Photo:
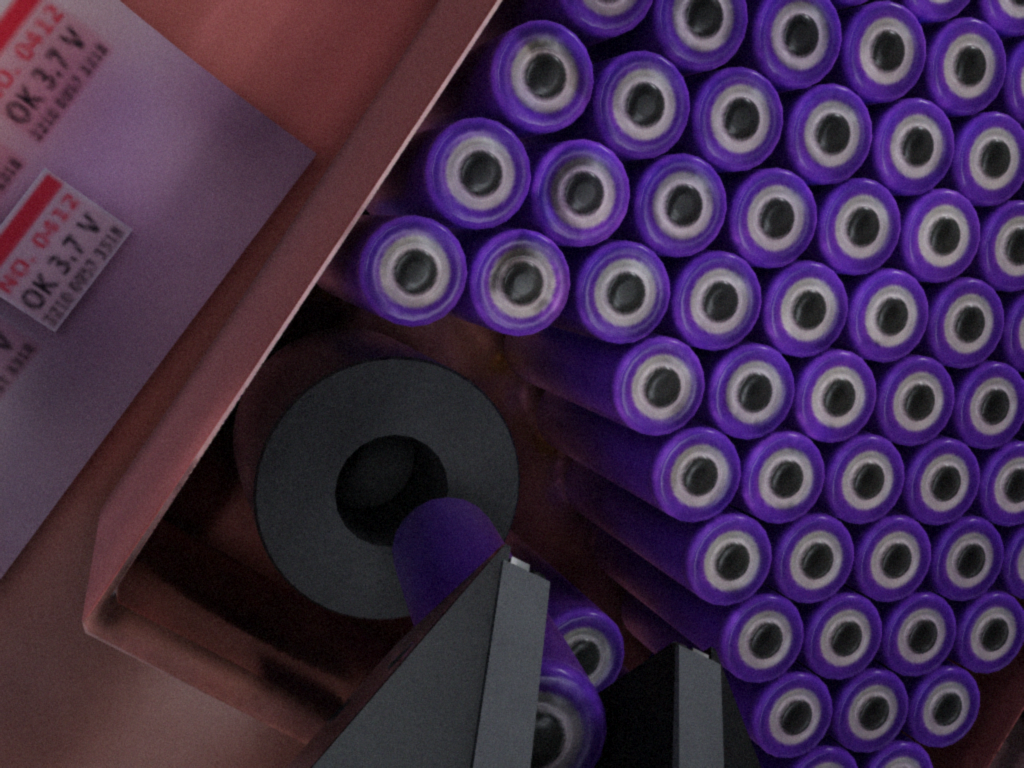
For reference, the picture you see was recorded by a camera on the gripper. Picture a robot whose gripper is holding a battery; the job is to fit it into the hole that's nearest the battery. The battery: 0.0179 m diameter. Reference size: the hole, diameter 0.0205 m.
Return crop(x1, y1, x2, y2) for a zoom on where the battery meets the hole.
crop(270, 370, 580, 680)
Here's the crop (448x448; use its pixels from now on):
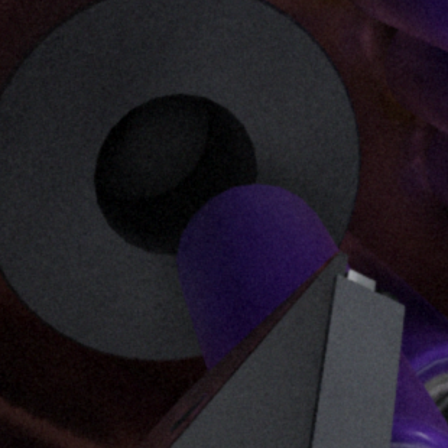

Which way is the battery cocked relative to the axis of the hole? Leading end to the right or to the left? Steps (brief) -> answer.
Leading end at [251, 254]
10 mm back along its center line: [265, 284]
If it were straight, that would be at [274, 280]
The difference has a component of 8.6 px to the left
At about 8.62 px/mm, that's 8.6 / 8.62 = 1.0 mm
Its tail end leans asin(1.0 / 10) = 6° that way, so its leading end points to the right
Answer: Right

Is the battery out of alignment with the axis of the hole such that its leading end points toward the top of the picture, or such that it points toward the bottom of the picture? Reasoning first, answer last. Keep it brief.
Leading end at [251, 254]
10 mm back along its center line: [265, 284]
If it were straight, that would be at [274, 280]
The difference has a component of 3.7 px toward the bottom of the picture
At about 8.52 px/mm, that's 3.7 / 8.52 = 0.4 mm
Its tail end leans asin(0.4 / 10) = 2° that way, so its leading end points toward the top of the picture
Answer: Up

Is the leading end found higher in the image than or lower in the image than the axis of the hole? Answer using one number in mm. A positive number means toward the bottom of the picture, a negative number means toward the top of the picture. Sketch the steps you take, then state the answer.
Leading end at [251, 254], hole at [177, 175]
Gap along the axis ≈ 12.9 mm
Pushed straight in, it lands at [225, 224]
Its miss has a component of 53.2 px toward the bottom of the picture
Scale that way ≈ 7.71 px/mm
Offset = 53.2 / 7.71 = 6.9 mm
Answer: 6.9

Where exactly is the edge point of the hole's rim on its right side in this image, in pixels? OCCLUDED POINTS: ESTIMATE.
[257, 168]

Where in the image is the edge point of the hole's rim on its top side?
[175, 93]

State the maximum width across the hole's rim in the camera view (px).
166 px

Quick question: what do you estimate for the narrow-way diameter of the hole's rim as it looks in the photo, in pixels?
155 px

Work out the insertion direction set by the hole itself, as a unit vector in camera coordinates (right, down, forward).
[-0.32, -0.15, 0.94]

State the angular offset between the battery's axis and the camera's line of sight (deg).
22°

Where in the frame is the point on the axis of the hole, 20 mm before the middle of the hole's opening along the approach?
[214, 218]

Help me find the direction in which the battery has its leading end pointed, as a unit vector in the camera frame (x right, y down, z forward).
[-0.22, -0.20, 0.96]

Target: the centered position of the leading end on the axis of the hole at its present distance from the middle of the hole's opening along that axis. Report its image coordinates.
[200, 202]
